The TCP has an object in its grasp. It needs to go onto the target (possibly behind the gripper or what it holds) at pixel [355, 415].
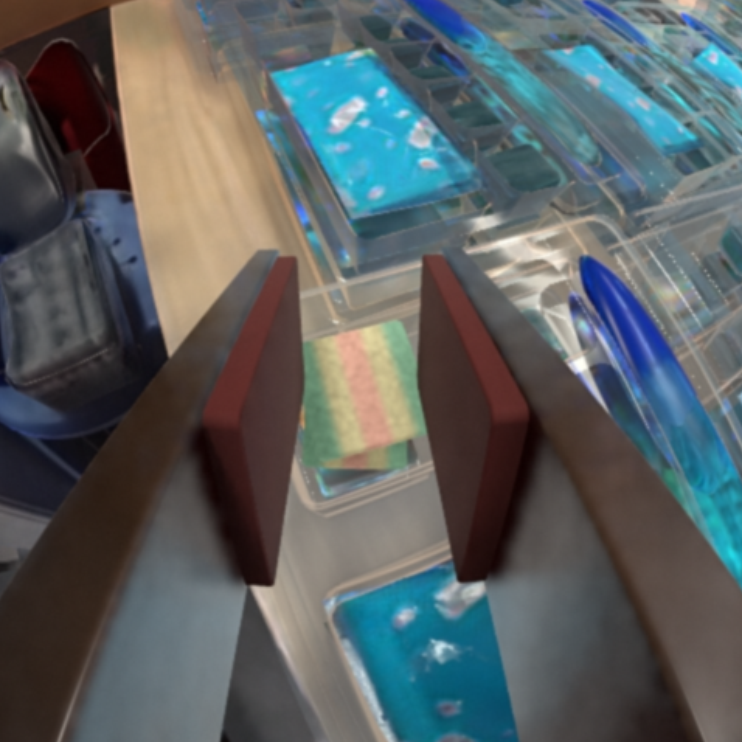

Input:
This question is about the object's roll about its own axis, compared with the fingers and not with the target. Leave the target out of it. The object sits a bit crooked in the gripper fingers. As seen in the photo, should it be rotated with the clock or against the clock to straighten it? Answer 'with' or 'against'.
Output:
with
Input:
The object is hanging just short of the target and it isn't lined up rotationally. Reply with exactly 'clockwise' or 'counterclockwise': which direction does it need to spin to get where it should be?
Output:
clockwise
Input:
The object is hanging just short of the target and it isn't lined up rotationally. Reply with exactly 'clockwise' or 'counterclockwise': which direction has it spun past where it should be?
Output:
counterclockwise
